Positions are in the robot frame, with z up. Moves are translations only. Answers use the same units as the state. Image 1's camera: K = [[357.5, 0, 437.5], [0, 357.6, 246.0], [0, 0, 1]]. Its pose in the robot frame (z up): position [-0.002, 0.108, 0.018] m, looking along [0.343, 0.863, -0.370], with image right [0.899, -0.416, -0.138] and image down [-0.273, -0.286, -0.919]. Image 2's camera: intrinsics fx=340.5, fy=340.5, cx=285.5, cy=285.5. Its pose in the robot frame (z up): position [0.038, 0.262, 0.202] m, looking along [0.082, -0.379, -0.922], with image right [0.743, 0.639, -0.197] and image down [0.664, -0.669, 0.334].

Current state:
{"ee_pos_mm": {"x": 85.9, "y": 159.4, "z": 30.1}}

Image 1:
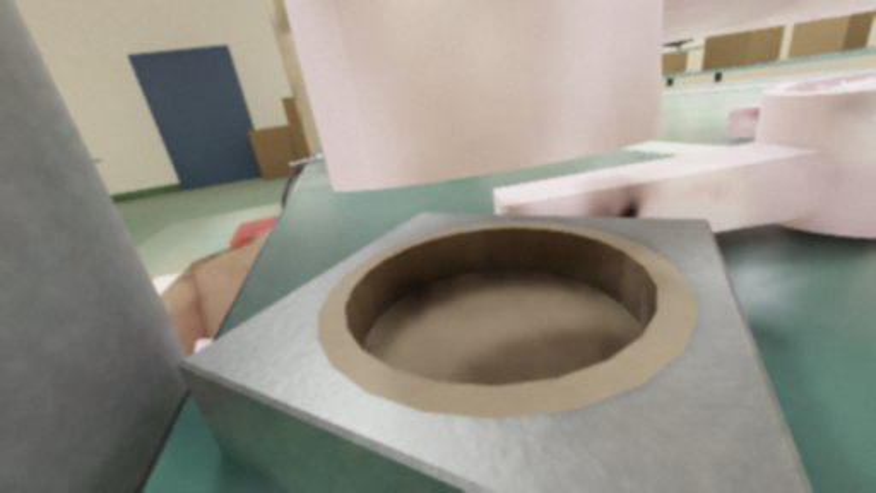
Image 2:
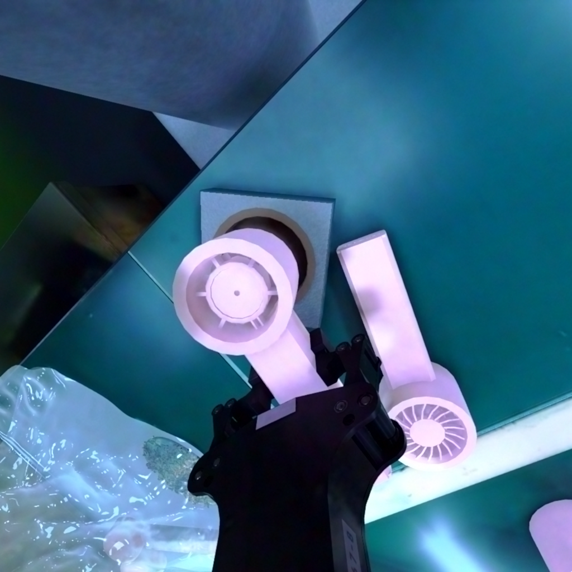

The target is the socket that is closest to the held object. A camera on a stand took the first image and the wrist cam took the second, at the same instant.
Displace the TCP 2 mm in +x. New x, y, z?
{"x": 87.9, "y": 159.4, "z": 30.1}
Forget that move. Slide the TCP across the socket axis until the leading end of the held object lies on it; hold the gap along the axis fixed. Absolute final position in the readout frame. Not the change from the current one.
{"x": 84.7, "y": 159.8, "z": 30.1}
